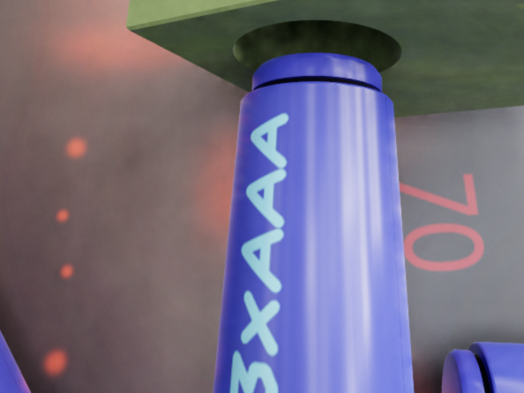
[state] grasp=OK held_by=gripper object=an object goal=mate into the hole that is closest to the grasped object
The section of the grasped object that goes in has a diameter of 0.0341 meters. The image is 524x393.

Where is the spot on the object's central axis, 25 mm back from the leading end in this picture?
(315,186)

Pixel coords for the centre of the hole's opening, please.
(317,55)

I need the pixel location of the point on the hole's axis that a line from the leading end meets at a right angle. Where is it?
(317,66)

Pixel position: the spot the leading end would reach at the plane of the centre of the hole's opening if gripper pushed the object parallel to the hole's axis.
(317,58)

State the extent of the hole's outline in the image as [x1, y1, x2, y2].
[233, 20, 401, 81]

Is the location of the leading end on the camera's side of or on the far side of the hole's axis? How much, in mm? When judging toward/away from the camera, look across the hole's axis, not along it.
2 mm to the far side

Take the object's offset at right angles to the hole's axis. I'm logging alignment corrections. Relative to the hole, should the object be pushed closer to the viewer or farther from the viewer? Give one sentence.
It should be pushed closer to the viewer.

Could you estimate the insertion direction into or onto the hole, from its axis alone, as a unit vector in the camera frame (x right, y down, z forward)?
[0.01, -0.95, 0.31]

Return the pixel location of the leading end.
(317,69)

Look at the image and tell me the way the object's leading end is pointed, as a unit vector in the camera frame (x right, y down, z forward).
[0.01, -0.95, 0.31]

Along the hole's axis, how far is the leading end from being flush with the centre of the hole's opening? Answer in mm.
2 mm

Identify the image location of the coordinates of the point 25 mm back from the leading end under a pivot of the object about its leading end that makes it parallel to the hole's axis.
(315,186)
